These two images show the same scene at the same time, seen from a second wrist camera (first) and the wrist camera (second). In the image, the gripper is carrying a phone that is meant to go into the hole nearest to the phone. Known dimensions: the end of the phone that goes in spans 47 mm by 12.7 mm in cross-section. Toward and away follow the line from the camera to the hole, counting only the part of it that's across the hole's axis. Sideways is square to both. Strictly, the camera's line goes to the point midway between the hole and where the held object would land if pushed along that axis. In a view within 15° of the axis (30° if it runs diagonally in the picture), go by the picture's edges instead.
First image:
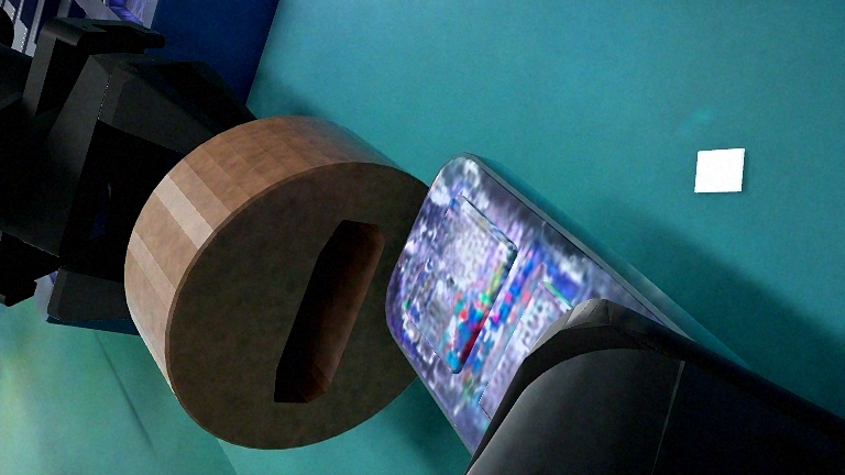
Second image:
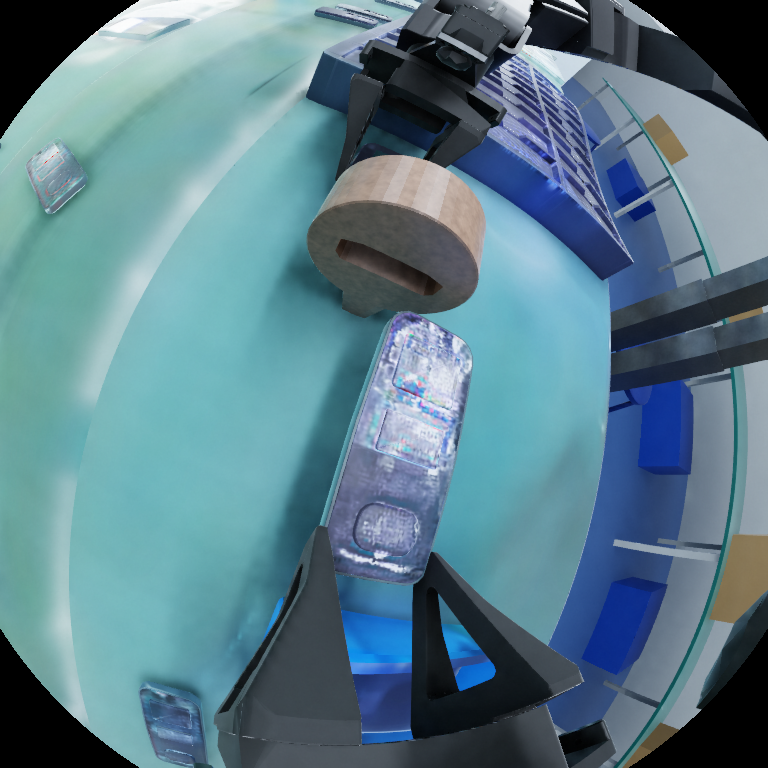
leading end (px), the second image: (434, 328)
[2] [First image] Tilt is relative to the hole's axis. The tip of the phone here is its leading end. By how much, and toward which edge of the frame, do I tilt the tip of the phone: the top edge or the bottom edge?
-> 6° toward the bottom edge
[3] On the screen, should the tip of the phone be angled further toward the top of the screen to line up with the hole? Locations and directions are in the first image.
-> No
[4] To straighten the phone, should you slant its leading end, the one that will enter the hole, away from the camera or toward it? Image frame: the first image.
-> toward
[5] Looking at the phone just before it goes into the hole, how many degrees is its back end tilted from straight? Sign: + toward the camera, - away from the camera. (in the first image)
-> +5°
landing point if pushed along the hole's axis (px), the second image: (440, 302)
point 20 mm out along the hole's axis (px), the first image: (365, 357)
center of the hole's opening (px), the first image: (327, 315)
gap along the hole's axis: 15 mm
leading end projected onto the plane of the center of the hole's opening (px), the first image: (393, 203)
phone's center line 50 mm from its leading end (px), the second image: (410, 424)
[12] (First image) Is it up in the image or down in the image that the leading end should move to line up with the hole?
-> down
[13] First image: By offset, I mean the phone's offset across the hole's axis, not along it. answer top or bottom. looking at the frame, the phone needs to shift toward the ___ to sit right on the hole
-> bottom
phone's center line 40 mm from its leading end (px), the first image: (509, 321)
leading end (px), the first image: (426, 230)
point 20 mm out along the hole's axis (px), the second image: (376, 304)
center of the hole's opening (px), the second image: (389, 268)
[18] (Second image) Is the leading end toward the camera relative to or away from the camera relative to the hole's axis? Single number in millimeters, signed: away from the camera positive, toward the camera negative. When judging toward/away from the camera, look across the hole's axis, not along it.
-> 16
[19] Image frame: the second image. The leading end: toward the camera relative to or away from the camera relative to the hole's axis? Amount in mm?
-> away, 16 mm
